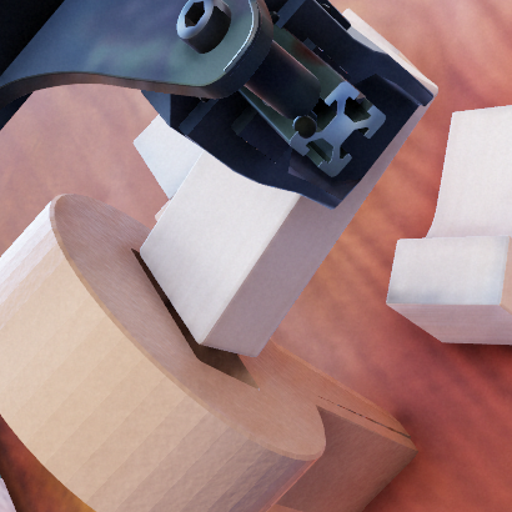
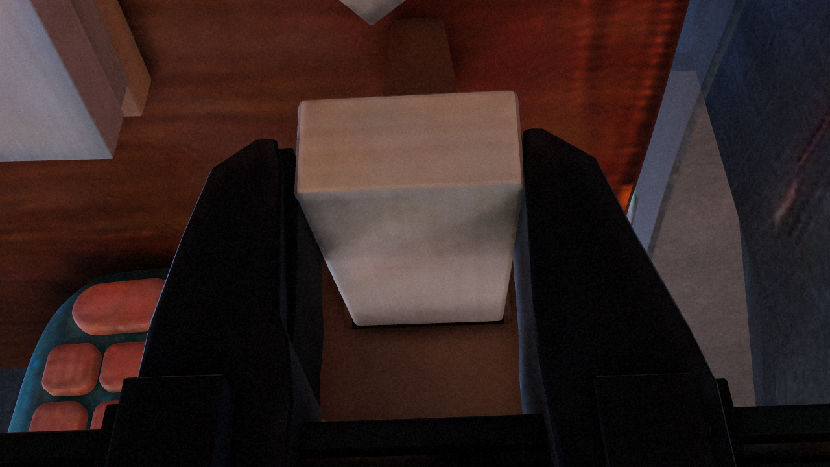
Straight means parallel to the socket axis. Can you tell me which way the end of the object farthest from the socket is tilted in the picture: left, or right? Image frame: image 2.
Left

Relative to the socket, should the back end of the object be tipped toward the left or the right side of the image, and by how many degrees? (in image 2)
Toward the right side, 2 degrees

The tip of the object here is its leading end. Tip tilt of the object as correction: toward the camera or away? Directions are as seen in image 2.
As correction, the tip should be tilted 11° toward the camera.

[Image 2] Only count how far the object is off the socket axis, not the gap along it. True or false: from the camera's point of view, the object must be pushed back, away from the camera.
True

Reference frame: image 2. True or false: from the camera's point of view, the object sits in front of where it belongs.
True

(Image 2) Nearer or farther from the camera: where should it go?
farther
